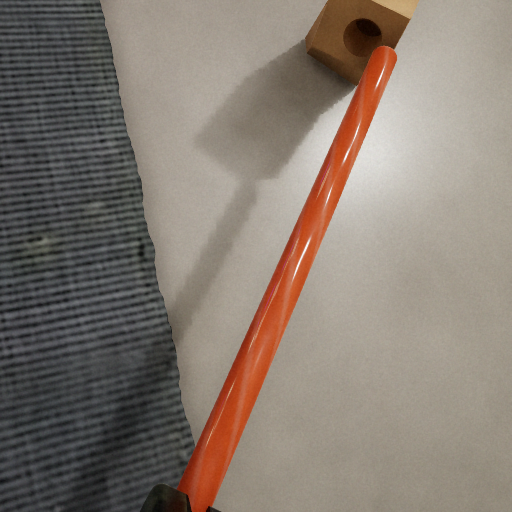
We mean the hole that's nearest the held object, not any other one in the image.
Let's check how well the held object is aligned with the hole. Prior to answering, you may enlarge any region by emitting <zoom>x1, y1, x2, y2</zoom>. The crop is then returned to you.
<zoom>310, 0, 480, 170</zoom>
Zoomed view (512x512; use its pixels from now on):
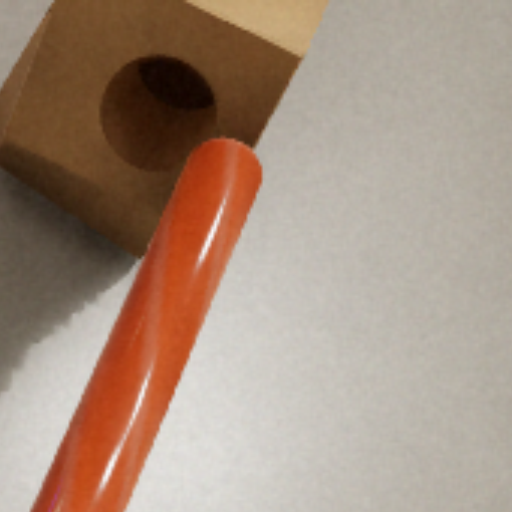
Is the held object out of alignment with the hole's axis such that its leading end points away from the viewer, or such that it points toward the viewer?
toward
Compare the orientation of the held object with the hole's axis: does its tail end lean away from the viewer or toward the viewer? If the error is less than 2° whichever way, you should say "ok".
away
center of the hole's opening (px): (157, 115)
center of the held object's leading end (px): (225, 169)
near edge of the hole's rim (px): (183, 61)
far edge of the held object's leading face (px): (210, 196)
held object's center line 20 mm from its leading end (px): (171, 293)
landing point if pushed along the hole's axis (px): (235, 147)
